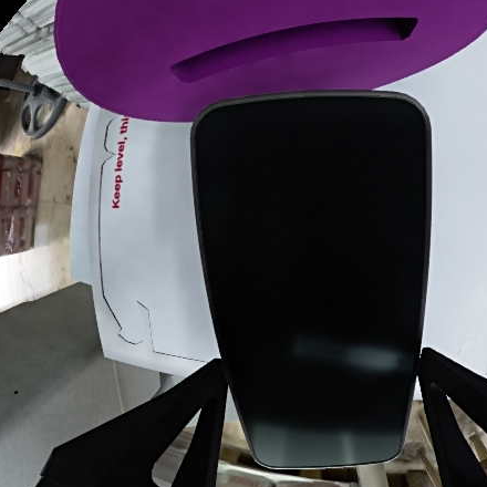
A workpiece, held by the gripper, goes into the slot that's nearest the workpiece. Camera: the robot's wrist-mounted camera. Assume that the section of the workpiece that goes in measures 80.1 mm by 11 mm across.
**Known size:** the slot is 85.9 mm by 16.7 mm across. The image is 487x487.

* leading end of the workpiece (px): (308, 93)
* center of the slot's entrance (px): (294, 40)
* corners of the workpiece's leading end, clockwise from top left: (204, 100), (413, 91), (404, 99), (215, 107)
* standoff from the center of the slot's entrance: 22 mm
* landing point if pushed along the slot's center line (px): (296, 42)

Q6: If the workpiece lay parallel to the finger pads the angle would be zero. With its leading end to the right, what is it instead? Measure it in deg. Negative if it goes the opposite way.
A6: -1

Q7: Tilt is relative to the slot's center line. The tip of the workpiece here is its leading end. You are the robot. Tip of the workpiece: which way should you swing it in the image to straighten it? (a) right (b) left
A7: b

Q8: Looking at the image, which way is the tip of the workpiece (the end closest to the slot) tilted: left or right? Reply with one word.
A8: right

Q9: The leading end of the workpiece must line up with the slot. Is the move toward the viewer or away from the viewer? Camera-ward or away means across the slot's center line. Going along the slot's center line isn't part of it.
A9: toward

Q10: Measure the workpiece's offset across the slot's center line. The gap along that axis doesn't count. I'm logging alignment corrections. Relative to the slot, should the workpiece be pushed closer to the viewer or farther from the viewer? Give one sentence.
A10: It should be pushed closer to the viewer.

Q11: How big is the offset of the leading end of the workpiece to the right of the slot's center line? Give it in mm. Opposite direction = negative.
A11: 0

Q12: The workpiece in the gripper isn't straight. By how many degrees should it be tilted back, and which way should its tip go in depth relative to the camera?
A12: 4°, tip away from the camera
